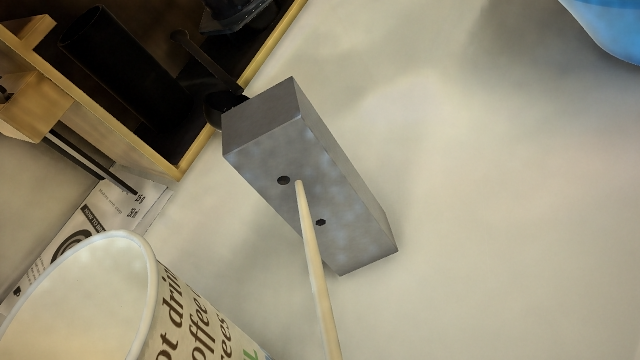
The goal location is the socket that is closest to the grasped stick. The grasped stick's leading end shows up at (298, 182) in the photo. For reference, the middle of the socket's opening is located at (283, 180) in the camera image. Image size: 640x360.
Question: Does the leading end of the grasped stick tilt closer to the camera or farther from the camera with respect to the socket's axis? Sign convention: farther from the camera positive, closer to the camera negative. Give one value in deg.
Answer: 6
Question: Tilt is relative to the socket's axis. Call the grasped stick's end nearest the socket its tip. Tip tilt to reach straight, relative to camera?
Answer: 6° toward the camera.
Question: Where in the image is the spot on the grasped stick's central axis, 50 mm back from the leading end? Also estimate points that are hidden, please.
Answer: (316, 270)
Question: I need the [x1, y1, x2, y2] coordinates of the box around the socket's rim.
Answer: [277, 175, 290, 185]
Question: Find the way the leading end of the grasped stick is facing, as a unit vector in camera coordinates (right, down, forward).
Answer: [-0.16, -0.61, 0.77]
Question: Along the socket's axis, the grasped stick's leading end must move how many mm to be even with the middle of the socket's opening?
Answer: 1.4 mm
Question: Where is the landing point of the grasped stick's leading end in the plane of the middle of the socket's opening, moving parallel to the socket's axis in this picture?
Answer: (297, 180)
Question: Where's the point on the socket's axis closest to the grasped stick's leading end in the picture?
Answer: (284, 182)
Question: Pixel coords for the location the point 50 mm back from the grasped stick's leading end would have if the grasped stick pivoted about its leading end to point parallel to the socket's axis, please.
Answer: (316, 279)
